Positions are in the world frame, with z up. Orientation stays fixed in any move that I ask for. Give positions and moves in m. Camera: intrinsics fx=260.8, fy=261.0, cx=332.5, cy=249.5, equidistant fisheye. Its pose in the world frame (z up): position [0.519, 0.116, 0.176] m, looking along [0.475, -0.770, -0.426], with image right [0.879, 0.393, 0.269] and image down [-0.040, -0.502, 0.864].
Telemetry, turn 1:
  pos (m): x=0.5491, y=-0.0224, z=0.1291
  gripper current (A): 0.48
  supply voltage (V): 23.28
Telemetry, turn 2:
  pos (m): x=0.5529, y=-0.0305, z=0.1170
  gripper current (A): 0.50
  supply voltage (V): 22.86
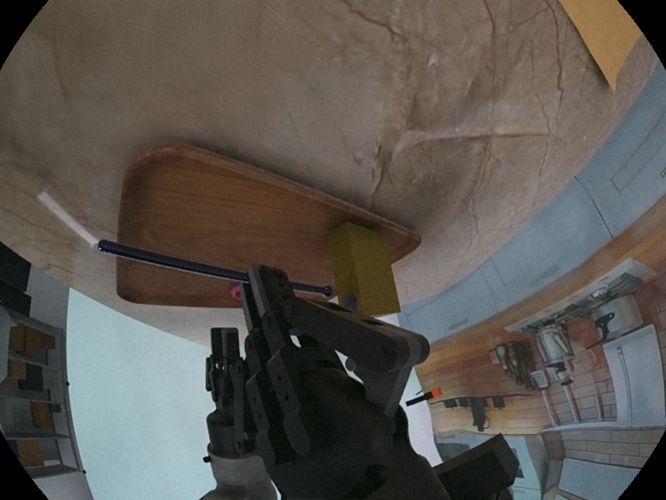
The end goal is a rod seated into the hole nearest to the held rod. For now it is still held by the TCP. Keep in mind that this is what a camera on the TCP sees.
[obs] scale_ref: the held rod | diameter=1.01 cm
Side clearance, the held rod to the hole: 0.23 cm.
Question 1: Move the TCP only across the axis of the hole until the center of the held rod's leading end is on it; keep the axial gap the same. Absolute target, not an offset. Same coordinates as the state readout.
x=0.5550, y=-0.0248, z=0.1289
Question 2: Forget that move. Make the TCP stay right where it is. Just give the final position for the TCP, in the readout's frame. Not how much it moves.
x=0.5529, y=-0.0305, z=0.1170
